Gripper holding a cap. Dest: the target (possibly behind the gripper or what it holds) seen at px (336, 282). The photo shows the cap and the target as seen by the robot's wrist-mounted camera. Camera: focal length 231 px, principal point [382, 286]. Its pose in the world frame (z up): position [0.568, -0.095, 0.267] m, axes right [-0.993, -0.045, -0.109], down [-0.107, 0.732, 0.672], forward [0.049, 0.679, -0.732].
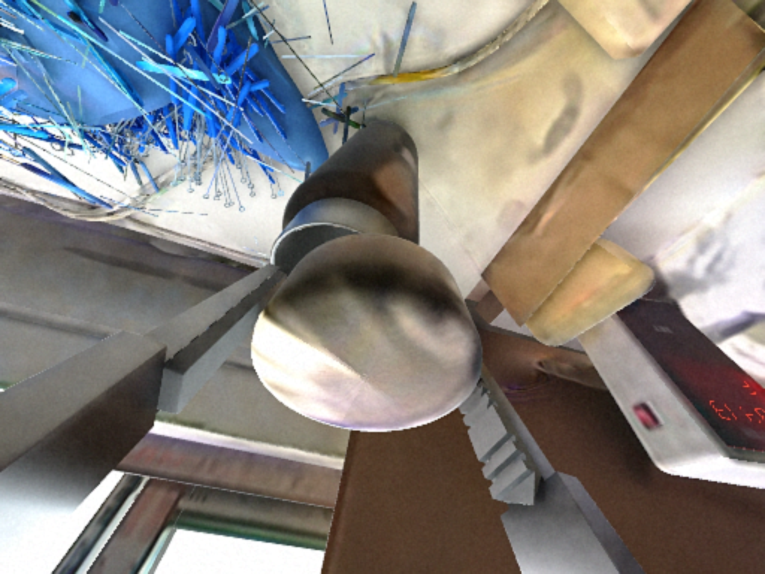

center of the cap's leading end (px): [372, 316]
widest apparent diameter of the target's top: 139 px
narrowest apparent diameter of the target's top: 96 px
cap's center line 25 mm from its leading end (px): [366, 370]
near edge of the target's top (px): [347, 223]
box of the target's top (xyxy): [269, 220, 402, 324]
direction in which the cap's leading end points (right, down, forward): [0.04, -0.54, 0.84]
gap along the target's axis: 16.5 mm
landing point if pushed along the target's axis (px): [377, 288]
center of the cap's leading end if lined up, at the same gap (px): [325, 309]
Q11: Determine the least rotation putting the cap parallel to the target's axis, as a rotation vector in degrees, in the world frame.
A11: [-10, 4, 0]
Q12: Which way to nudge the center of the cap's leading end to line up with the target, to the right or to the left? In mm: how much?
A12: left, 18.6 mm
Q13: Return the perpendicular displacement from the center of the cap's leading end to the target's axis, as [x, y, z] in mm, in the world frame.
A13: [18.8, -1.1, 0.0]
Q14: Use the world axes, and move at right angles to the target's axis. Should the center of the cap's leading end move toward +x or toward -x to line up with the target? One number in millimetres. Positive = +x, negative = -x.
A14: 18.8
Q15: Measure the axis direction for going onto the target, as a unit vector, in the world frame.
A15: [0.00, 0.00, -1.00]
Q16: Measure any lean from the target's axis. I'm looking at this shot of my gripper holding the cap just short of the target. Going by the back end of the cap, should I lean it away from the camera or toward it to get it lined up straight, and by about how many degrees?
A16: Away from the camera, 10°
